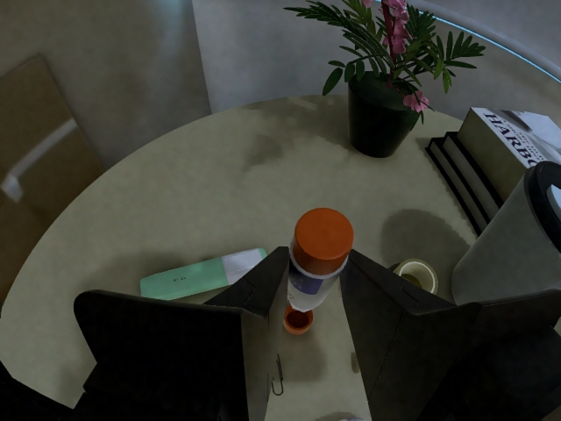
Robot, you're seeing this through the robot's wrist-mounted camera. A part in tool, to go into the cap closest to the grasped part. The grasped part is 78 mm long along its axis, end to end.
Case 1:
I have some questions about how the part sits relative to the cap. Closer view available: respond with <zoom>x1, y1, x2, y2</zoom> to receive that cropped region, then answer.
<zoom>230, 230, 380, 380</zoom>
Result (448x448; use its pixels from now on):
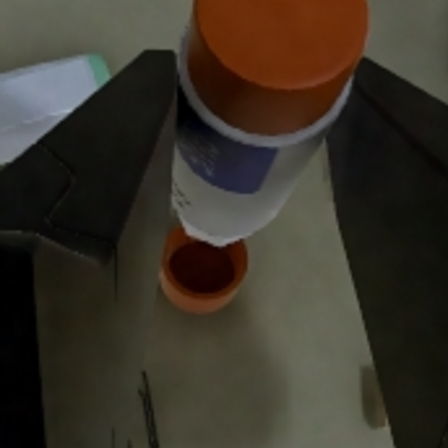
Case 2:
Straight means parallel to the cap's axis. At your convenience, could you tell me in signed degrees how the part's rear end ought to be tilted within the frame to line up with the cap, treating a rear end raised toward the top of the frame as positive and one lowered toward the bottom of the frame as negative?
+4°
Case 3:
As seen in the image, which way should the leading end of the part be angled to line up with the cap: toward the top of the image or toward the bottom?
bottom
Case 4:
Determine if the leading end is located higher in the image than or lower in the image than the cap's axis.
Lower
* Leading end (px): (219, 202)
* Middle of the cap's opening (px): (204, 258)
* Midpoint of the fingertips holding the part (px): (241, 90)
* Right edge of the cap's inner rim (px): (242, 257)
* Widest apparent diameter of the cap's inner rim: 75 px
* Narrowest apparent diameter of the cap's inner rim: 70 px
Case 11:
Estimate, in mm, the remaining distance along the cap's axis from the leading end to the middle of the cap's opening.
Hard to tell when looking along the axis: roughly 42 to 65 mm. A look from the side would settle it.
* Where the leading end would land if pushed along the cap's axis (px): (199, 271)
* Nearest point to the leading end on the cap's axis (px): (225, 185)
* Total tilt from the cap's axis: 4°
